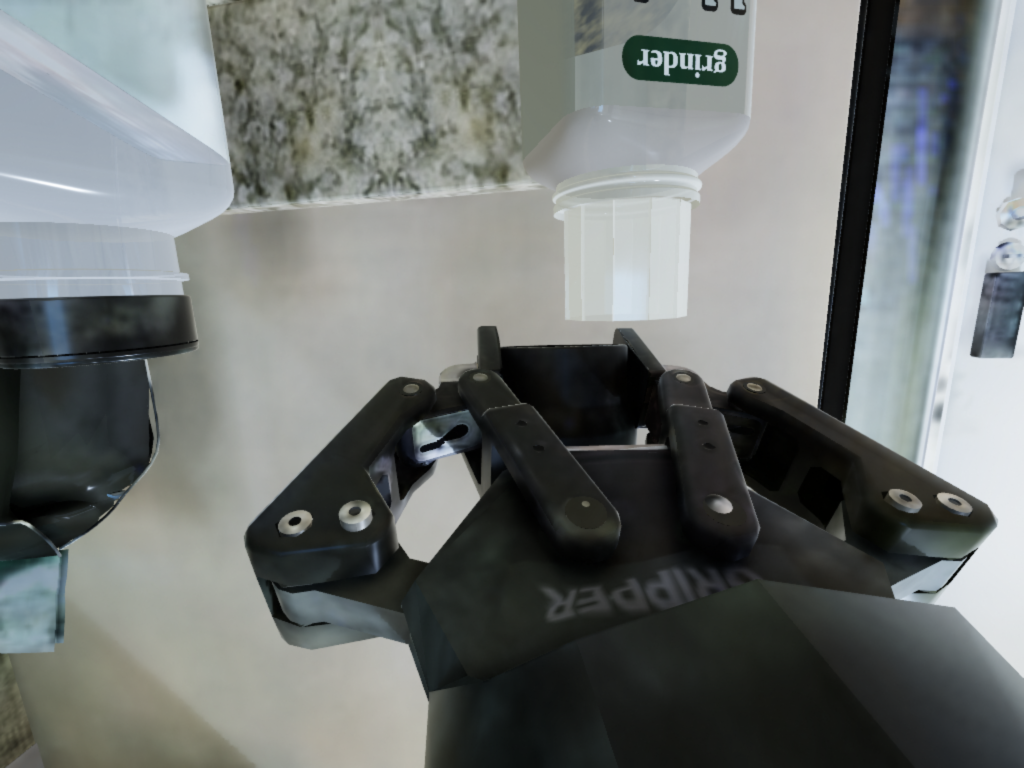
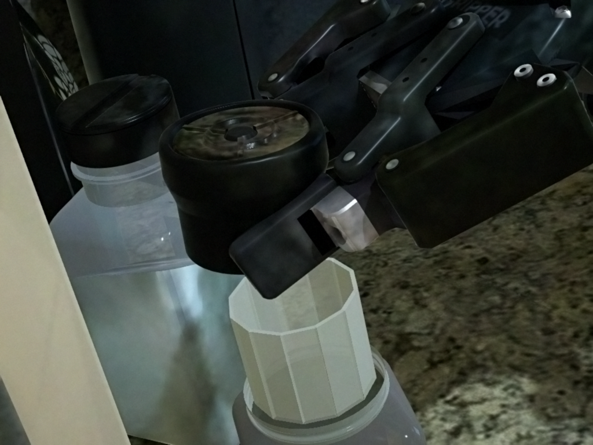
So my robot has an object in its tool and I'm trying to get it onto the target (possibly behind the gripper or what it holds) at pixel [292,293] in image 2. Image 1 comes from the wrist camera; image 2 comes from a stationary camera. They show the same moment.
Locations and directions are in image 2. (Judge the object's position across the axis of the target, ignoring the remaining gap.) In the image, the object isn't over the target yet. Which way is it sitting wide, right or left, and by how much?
Left, 6.4 mm
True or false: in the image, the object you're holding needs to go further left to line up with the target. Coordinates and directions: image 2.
False
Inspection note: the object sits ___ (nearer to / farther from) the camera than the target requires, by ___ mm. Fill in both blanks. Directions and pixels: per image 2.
Farther from, 22.0 mm
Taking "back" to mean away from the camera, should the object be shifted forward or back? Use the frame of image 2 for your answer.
forward
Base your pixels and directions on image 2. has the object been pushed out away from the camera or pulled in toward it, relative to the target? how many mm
pushed out away from the camera, 22.0 mm
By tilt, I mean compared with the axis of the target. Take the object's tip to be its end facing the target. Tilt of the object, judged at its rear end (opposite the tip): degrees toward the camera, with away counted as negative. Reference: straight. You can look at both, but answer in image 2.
-2°
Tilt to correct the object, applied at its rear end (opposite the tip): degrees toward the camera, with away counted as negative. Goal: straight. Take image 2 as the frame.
2°
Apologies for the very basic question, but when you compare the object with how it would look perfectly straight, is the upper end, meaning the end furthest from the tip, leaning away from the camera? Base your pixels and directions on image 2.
Yes
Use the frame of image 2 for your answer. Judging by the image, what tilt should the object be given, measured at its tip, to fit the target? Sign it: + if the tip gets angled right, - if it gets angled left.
5°
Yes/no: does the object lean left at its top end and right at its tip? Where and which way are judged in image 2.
no
